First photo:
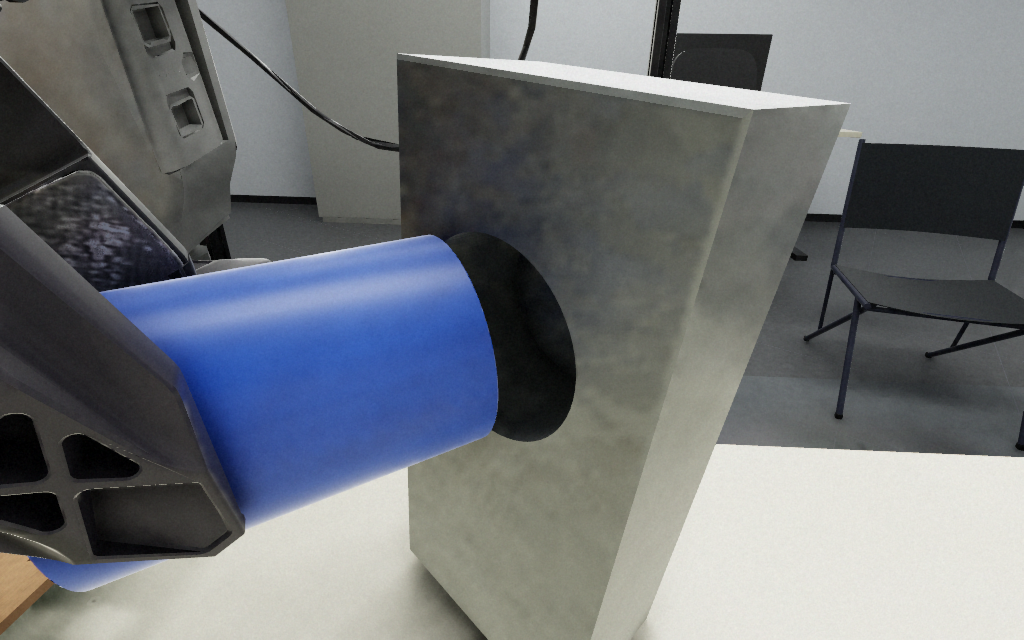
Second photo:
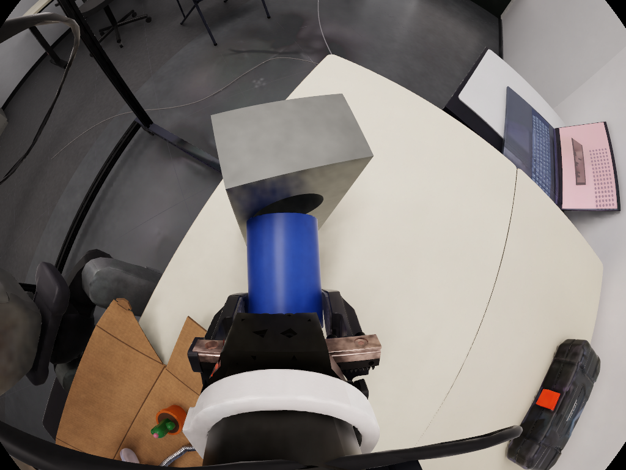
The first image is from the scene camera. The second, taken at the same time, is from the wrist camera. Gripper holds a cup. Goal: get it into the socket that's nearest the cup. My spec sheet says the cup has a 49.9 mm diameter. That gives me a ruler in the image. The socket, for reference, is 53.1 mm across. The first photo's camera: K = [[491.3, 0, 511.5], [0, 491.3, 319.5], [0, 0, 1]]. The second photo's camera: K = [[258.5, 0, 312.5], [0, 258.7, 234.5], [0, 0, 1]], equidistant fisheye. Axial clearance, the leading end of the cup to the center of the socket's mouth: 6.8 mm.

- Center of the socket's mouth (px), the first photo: [489, 340]
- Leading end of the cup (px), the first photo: [449, 337]
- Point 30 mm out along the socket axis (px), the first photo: [380, 389]
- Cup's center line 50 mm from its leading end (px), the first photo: [215, 402]
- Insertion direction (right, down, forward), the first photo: [0.70, -0.30, 0.64]
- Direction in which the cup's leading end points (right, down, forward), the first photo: [0.87, -0.24, 0.44]
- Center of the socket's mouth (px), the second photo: [288, 210]
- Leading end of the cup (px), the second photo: [282, 221]
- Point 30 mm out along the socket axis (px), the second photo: [301, 250]
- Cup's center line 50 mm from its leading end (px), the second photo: [285, 293]
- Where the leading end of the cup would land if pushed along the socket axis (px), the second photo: [279, 213]
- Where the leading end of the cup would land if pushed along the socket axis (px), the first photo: [470, 329]
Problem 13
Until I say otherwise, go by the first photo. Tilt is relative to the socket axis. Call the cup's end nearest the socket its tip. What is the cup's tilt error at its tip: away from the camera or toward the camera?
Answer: The tip is off by 13.8° toward the camera.
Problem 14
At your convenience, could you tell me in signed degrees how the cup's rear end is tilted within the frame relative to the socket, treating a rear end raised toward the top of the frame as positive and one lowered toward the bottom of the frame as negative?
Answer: +6.8°
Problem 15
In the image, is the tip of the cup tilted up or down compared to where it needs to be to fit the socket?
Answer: down
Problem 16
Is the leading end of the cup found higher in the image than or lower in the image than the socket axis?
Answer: Higher
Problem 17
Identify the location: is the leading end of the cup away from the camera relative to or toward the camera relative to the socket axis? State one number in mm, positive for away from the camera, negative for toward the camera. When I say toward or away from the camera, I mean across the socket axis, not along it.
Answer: 5.2
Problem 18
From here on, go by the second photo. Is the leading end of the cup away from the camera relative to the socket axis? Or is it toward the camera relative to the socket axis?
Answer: Toward
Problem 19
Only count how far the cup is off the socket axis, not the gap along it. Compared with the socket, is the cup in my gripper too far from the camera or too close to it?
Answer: It's too close to the camera.
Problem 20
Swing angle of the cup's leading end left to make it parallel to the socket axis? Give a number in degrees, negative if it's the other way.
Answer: 15.3
